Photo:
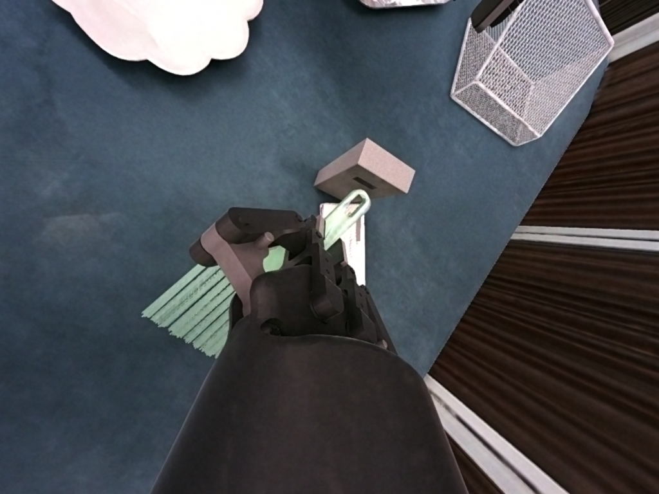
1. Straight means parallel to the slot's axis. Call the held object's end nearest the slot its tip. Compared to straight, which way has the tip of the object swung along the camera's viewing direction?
Away from the camera
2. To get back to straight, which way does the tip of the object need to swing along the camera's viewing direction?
Toward the camera
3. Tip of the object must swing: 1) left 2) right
1
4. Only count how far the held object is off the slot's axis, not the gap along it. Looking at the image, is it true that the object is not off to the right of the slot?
No
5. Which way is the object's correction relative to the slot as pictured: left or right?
Left
